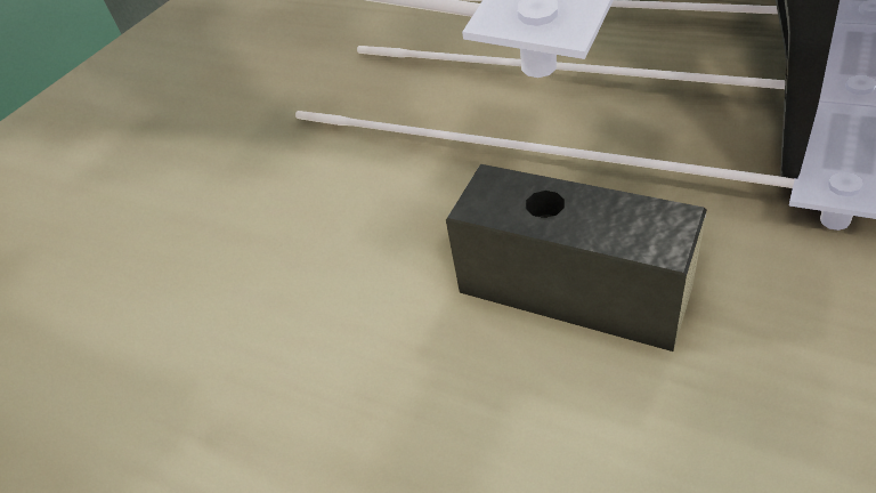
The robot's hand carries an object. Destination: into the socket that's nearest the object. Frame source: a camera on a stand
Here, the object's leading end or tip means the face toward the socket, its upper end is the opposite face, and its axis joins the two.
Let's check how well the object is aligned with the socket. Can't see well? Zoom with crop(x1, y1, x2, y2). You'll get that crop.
crop(430, 0, 770, 340)
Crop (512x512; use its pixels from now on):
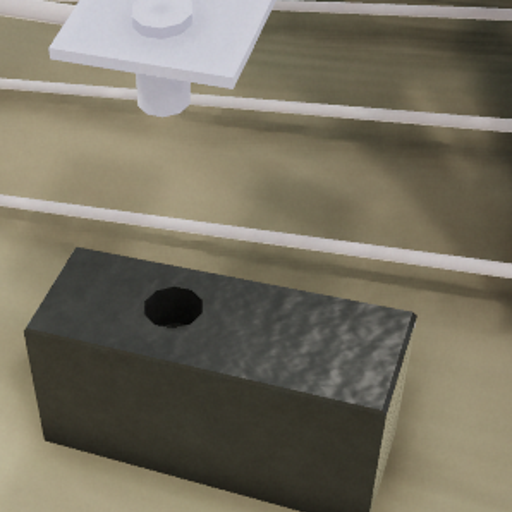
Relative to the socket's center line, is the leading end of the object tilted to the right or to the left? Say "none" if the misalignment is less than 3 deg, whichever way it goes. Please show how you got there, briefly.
Leading end at (164, 99)
10 mm back along its center line: (162, 24)
If it were straight, that would be at (160, 19)
The difference has a component of 1.7 px to the right
At about 9.42 px/mm, that's 1.7 / 9.42 = 0.2 mm
Its upper end leans asin(0.2 / 10) = 1° that way, so its leading end points to the left
Answer: none
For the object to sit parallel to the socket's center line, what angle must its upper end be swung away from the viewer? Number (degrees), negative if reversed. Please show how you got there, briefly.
If it were straight, the object would be seen about 57° from end-on
It's seen about 51° from end-on
Its upper end leans 57 - 51 = 6° toward the viewer, so its leading end points away from the viewer
Answer: 6
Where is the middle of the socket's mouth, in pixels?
(173, 307)
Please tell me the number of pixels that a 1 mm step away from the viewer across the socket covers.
5.0
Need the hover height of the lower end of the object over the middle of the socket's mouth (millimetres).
33.2 mm
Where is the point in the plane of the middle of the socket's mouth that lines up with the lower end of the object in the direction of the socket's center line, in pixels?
(173, 308)
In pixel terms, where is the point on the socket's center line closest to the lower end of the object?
(163, 97)
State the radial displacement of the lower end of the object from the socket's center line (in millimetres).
0.3 mm
